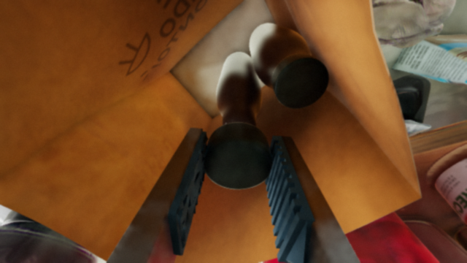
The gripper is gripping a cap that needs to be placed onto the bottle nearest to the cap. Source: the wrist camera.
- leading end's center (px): (237,147)
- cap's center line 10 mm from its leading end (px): (238,160)
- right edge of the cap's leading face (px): (268,147)
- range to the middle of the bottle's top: 12.1 cm
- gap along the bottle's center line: 33.9 mm
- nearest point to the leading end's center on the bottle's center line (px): (238,165)
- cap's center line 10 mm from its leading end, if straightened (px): (237,161)
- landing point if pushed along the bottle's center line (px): (238,114)
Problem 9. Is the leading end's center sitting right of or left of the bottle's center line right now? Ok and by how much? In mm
0.6 mm left
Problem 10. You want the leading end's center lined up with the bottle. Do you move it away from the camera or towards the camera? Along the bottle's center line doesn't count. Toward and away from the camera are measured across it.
away
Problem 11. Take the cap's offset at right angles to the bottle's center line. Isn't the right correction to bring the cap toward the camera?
No
